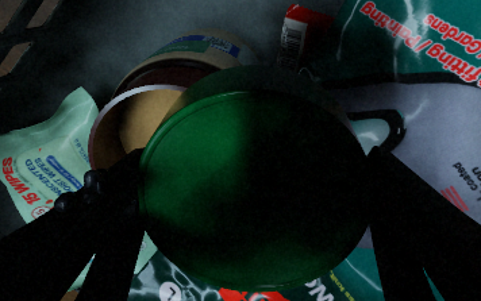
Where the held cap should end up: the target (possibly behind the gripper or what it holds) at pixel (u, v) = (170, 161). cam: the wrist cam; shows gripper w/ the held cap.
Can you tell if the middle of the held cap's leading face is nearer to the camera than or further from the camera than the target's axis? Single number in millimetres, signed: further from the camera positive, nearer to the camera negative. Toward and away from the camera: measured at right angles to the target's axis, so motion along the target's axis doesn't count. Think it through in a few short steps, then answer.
Leading end at (256, 159), target at (170, 161)
Gap along the axis ≈ 3.2 mm
Pushed straight on, it lands at (256, 154)
Its miss has a component of 31.2 px nearer to the camera
Scale that way ≈ 2.44 px/mm
Offset = 31.2 / 2.44 = 12.8 mm
=> -12.8
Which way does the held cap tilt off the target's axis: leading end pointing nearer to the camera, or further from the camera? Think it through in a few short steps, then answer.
If it were straight, the held cap would be seen about 35° from end-on
It's seen about 33° from end-on
Its rear end leans 35 - 33 = 2° nearer to the camera, so its leading end points further from the camera
=> further
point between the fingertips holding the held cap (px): (256, 161)
